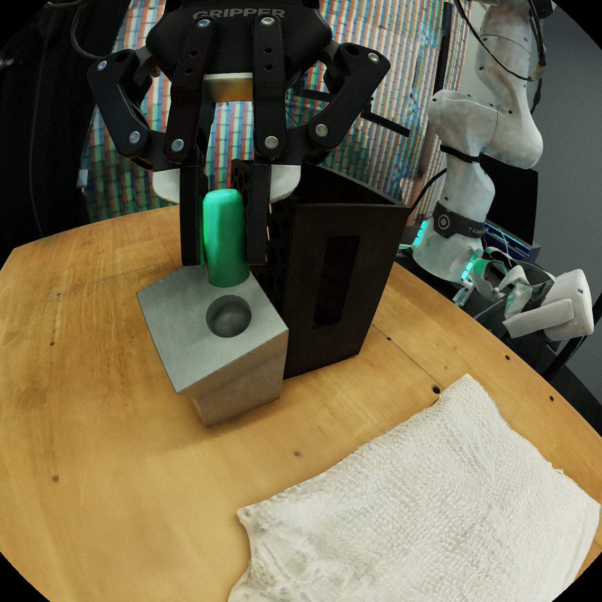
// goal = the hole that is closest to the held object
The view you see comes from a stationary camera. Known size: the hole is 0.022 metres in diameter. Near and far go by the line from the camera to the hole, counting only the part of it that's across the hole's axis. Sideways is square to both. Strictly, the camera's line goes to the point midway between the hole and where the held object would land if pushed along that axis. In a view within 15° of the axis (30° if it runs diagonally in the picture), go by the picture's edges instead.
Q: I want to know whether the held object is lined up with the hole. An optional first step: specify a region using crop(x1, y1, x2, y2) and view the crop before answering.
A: crop(120, 160, 350, 390)
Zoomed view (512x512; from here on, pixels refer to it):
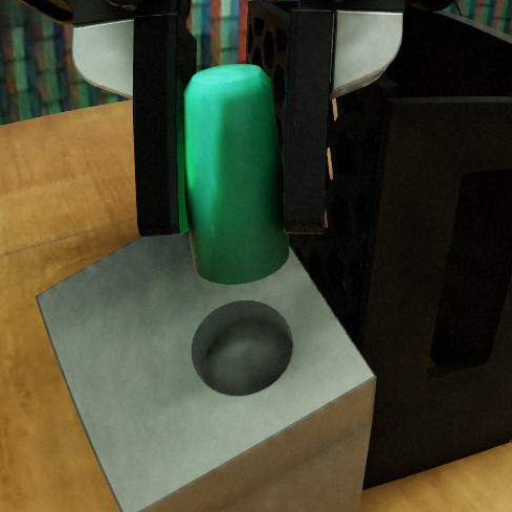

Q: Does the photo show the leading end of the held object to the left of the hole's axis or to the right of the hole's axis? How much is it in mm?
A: 6.5 mm right

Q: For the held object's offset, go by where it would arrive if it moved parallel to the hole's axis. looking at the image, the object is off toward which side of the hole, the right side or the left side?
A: the right side

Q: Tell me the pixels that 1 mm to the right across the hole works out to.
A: 4.7

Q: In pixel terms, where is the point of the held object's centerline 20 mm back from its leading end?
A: (226, 155)

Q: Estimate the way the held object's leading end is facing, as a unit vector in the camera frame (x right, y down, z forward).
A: [-0.02, 0.78, 0.63]

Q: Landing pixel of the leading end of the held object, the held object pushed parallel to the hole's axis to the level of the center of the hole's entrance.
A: (259, 308)

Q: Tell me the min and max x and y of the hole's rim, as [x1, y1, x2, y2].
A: [191, 300, 292, 395]

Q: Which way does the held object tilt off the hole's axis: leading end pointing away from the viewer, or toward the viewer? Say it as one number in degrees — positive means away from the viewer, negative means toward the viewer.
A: -25.0

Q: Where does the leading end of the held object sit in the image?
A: (241, 255)

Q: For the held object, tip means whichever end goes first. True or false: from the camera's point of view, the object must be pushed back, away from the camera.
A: False

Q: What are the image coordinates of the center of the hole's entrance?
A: (241, 346)
